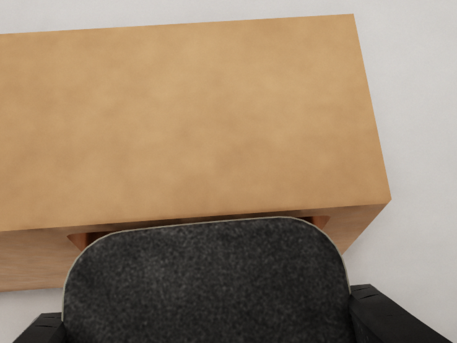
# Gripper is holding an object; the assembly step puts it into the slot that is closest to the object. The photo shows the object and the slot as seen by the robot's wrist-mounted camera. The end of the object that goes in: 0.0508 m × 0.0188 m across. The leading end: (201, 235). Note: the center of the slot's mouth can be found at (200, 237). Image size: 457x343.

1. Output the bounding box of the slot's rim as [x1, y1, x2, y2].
[65, 214, 332, 256]

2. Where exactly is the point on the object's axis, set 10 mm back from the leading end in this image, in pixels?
(206, 286)

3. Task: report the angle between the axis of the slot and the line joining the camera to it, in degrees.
76

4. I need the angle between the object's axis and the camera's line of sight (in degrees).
73

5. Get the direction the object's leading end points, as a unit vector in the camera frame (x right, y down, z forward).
[-0.10, -0.87, 0.49]

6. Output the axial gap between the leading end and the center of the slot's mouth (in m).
0.0019

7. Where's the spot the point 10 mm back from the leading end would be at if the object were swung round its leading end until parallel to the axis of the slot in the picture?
(204, 287)

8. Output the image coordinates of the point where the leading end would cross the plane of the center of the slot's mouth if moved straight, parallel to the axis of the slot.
(201, 226)

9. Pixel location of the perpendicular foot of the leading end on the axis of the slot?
(201, 245)

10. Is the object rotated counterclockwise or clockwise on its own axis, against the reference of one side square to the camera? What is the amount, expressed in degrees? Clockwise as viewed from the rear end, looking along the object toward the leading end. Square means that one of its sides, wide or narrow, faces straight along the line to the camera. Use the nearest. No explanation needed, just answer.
0°

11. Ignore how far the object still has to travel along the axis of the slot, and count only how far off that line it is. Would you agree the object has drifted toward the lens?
Yes

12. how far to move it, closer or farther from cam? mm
farther, 9.1 mm

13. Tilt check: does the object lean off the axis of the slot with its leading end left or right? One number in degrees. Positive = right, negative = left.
-1

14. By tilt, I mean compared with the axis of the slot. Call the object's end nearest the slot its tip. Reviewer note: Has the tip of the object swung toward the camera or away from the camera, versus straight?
The tip has swung 4° away from the camera.

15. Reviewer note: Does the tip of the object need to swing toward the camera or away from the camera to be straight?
The tip needs to swing 4° toward the camera.
